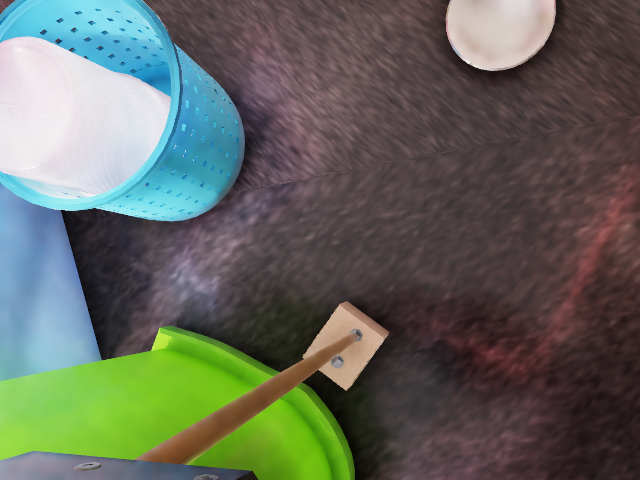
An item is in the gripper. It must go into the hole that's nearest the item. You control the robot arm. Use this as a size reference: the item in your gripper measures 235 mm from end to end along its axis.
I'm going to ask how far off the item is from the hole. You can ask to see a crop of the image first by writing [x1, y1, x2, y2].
[310, 270, 410, 370]
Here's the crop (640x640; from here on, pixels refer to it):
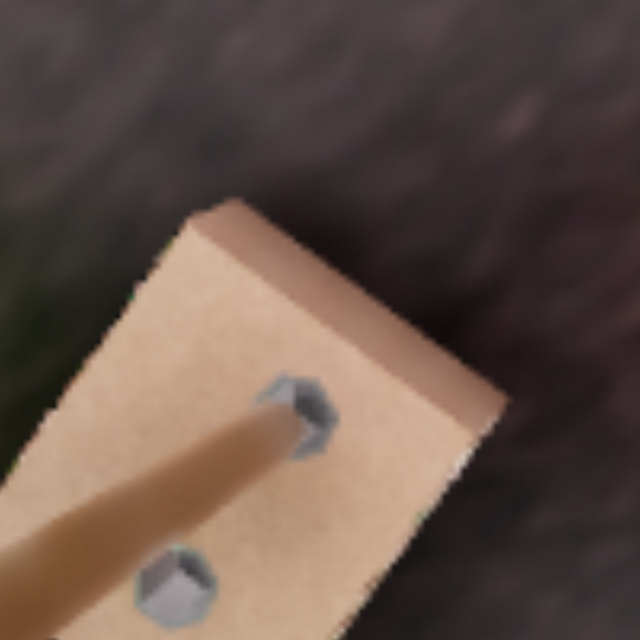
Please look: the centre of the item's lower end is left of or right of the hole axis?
left
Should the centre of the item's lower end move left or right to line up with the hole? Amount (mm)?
right, 1.3 mm
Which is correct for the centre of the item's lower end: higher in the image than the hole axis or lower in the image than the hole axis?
lower
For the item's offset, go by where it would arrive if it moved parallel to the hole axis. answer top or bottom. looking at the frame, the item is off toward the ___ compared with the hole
bottom
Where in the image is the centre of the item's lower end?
(275, 429)
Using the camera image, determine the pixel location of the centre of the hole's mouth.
(294, 418)
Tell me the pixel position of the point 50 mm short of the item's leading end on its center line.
(104, 540)
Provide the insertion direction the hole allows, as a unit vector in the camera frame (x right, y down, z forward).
[0.20, 0.03, 0.98]
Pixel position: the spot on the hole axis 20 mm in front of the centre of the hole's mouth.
(251, 451)
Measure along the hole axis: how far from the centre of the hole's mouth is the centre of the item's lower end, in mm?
Hard to tell when looking along the axis: about 0 to 26 mm. A look from the side would help.
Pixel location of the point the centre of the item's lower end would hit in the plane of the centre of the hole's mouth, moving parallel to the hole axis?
(276, 428)
